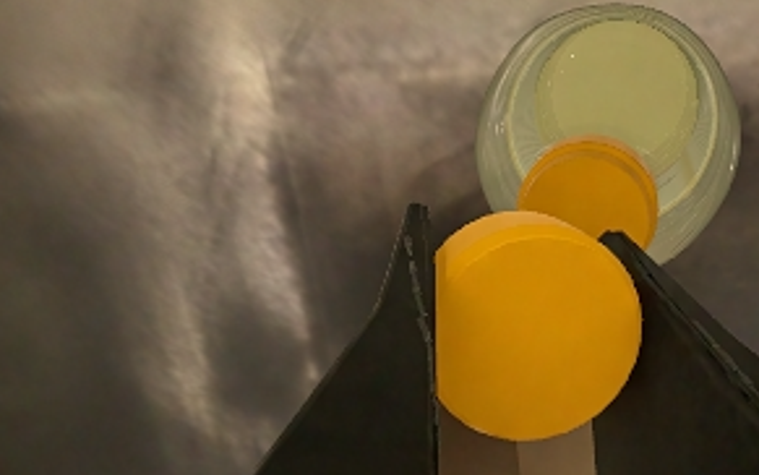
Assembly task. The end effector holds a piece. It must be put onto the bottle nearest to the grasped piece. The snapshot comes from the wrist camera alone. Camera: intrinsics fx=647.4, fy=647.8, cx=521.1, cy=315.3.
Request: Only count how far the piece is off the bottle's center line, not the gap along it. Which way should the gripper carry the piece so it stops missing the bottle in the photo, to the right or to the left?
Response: It should carry it to the right.
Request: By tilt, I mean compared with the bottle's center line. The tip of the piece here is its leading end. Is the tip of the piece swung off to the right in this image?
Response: No.
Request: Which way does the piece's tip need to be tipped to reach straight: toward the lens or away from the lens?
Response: Toward the lens, by 14°.
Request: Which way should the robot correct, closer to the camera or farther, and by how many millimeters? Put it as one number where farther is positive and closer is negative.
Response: -6.9 mm
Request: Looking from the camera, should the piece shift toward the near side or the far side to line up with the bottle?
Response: Near side
